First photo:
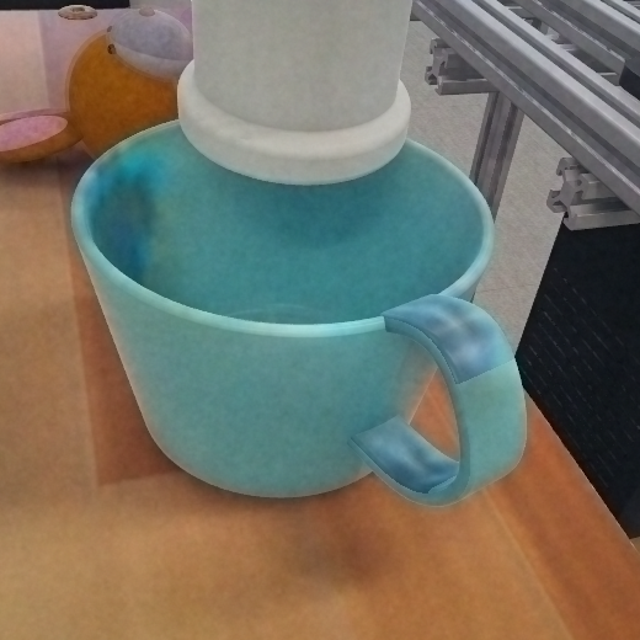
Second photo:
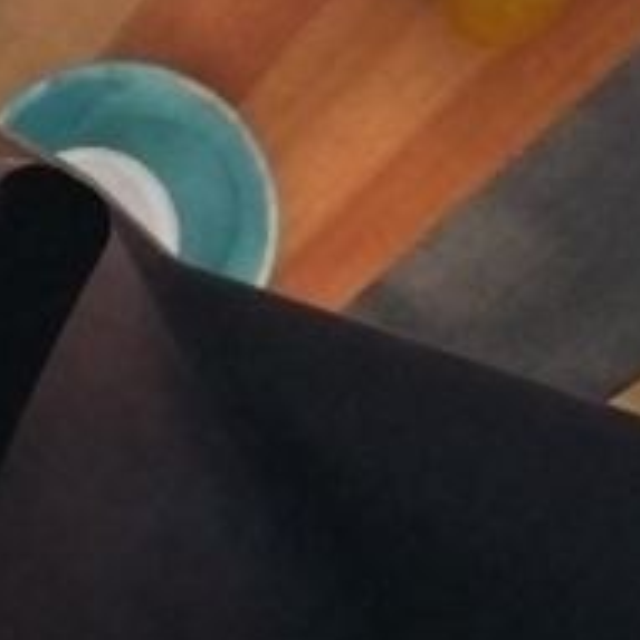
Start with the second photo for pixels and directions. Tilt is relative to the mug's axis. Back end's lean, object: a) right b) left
b
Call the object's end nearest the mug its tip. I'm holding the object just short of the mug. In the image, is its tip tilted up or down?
Up
